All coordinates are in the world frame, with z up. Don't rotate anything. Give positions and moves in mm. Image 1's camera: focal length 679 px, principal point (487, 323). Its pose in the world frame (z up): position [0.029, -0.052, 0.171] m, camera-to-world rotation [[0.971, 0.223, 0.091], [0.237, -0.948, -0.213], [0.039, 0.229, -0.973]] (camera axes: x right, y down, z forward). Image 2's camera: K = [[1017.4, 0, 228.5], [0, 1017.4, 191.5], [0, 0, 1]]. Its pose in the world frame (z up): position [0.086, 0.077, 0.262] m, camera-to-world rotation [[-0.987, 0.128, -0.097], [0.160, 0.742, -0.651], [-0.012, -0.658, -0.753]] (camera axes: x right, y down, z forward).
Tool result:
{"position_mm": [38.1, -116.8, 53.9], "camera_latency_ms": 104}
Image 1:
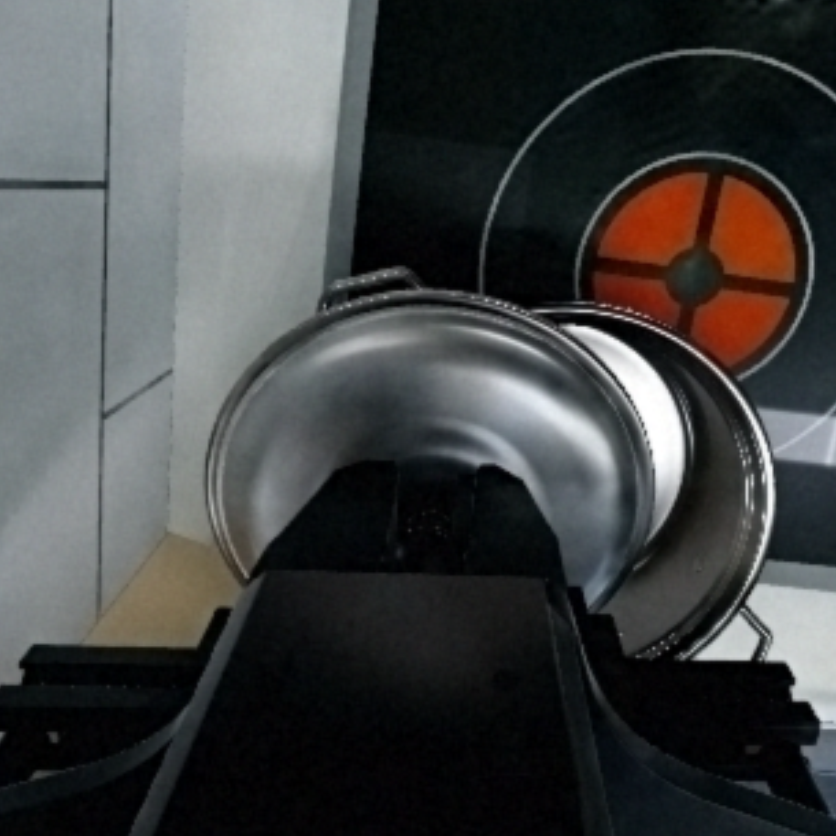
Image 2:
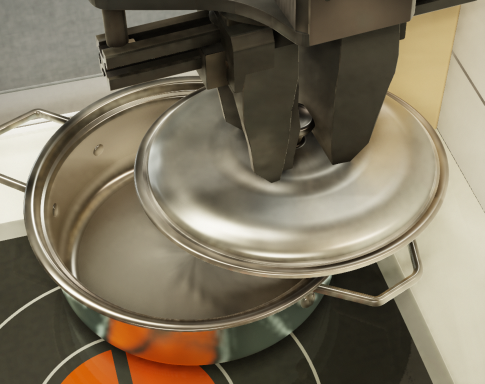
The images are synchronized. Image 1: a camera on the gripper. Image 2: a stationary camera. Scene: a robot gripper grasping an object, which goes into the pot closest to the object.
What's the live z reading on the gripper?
53.9
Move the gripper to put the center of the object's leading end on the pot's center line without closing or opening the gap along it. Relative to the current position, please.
[28.4, -3.4, 0.0]
